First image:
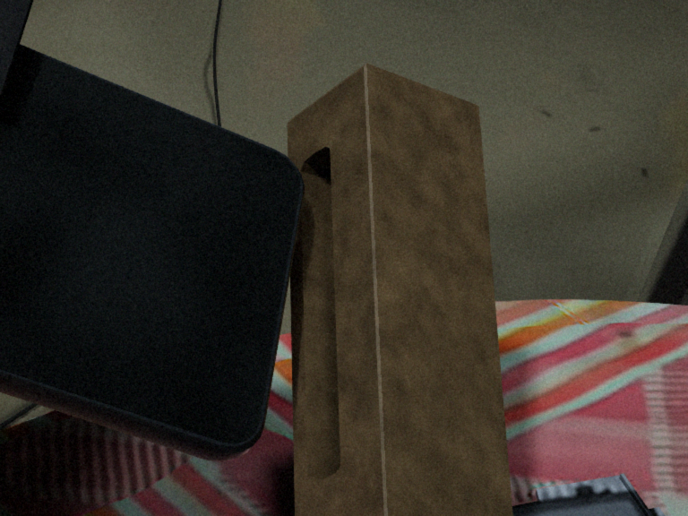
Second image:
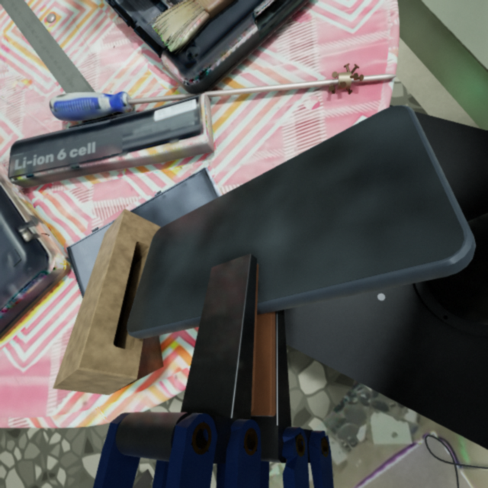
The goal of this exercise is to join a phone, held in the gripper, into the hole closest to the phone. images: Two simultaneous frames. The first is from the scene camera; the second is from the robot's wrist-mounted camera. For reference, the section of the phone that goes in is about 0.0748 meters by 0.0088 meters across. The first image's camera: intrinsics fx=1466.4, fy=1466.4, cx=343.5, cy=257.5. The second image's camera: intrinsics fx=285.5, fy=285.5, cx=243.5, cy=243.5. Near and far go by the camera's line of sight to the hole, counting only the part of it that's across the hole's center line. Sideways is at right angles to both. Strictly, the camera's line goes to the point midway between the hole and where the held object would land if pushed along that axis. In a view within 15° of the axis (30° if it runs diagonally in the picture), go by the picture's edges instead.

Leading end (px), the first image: [280, 311]
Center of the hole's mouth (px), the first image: [319, 307]
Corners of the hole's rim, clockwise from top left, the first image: [300, 163], [329, 142], [340, 472], [307, 486]
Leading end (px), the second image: [145, 279]
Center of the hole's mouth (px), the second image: [135, 288]
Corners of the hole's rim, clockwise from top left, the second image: [136, 240], [151, 246], [133, 350], [112, 346]
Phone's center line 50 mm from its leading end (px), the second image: [201, 258]
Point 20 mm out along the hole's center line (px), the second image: [151, 274]
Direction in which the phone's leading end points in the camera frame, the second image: [-0.79, 0.30, 0.53]
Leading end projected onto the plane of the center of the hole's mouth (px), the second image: [137, 286]
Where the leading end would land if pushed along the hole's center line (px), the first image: [315, 319]

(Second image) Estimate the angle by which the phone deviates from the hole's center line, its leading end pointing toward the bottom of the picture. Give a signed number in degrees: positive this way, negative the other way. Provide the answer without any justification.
-13

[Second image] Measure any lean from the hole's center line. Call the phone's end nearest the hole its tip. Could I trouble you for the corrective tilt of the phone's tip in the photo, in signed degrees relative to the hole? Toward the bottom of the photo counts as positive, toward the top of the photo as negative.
+13°

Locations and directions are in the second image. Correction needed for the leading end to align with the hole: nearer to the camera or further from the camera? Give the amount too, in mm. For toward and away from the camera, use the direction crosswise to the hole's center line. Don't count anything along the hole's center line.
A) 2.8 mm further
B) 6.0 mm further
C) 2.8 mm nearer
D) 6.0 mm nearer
C

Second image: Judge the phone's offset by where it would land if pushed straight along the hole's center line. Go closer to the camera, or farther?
Closer.

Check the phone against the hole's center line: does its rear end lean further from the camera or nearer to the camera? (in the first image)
Further

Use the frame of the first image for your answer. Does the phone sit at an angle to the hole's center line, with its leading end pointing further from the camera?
No
